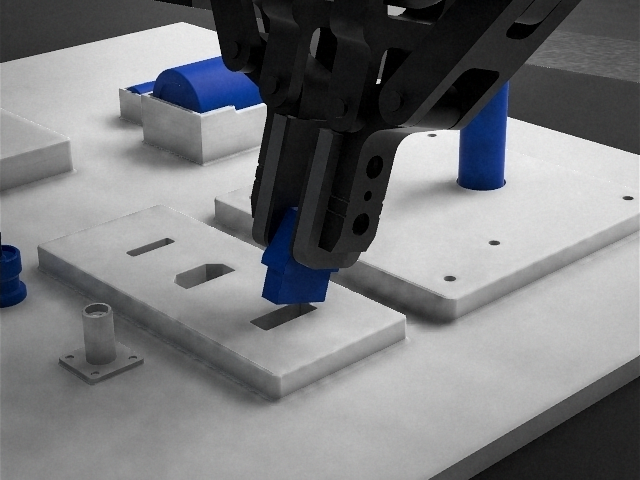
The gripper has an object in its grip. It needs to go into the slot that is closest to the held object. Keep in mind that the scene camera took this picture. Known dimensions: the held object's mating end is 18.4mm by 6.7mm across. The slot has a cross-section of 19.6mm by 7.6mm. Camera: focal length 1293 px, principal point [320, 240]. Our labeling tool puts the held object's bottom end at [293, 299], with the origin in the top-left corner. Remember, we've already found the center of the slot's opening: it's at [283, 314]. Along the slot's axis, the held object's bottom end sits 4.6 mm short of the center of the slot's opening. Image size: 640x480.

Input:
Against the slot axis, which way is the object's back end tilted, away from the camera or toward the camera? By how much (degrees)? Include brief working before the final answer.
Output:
If it were straight, the object would be seen about 63° from end-on
It's seen about 74° from end-on
Its back end leans 74 - 63 = 11° away from the camera, so its bottom points toward the camera
Answer: 11 degrees away
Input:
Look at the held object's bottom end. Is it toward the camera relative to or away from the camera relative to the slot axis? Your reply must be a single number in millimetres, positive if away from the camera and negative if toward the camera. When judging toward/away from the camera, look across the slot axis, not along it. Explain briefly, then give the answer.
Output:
Bottom at [293, 299], slot at [283, 314]
Gap along the axis ≈ 4.6 mm
Pushed straight in, it lands at [293, 313]
Its miss has a component of 0.5 px away from the camera
Scale that way ≈ 1.63 px/mm
Offset = 0.5 / 1.63 = 0.3 mm
Answer: +0.3
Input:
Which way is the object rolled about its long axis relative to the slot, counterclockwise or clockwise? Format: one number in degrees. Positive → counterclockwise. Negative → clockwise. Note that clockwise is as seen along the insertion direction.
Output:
-1
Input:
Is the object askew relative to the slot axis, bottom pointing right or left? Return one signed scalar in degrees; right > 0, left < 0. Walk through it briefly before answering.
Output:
Bottom at [293, 299]
10 mm back along its center line: [300, 265]
If it were straight, that would be at [292, 267]
The difference has a component of 8.0 px right
At about 3.59 px/mm, that's 8.0 / 3.59 = 2.2 mm
Its back end leans asin(2.2 / 10) = 13° that way, so its bottom points left
Answer: -13
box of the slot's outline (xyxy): [248, 299, 318, 330]
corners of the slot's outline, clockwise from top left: [248, 321], [300, 299], [318, 308], [266, 330]
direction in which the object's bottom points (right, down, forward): [-0.21, 0.95, 0.23]
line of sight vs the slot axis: 63 degrees
